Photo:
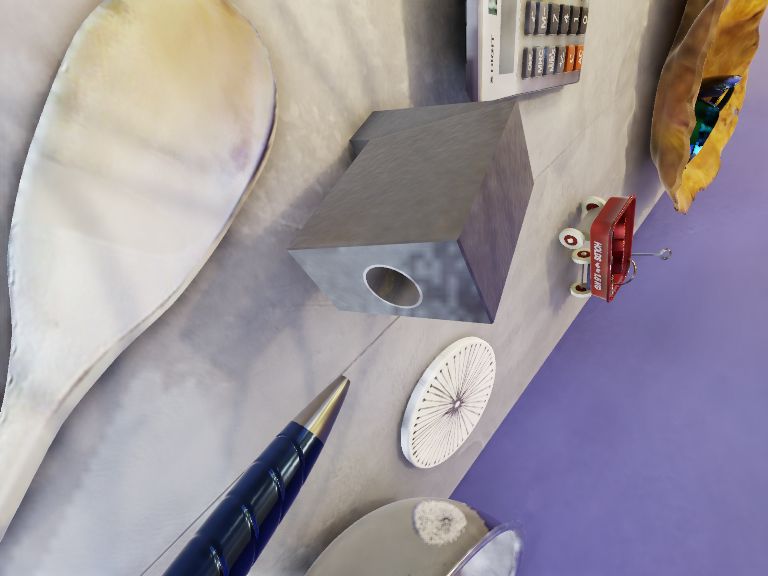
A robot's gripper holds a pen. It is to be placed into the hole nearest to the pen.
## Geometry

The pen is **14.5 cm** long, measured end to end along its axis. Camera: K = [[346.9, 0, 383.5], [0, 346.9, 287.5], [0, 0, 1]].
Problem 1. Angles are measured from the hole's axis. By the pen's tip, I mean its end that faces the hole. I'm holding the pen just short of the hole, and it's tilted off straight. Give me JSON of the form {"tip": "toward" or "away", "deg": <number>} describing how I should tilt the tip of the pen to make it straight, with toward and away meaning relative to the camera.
{"tip": "toward", "deg": 6}
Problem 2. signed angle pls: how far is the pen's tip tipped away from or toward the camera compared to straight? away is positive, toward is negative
+6°
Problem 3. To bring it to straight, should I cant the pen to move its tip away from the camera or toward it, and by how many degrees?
Tip toward the camera, 6°
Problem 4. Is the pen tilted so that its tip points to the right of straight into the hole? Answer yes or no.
yes
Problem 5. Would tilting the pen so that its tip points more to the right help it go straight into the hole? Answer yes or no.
no
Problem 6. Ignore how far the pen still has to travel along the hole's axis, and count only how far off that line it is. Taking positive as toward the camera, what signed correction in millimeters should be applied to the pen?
-2 mm
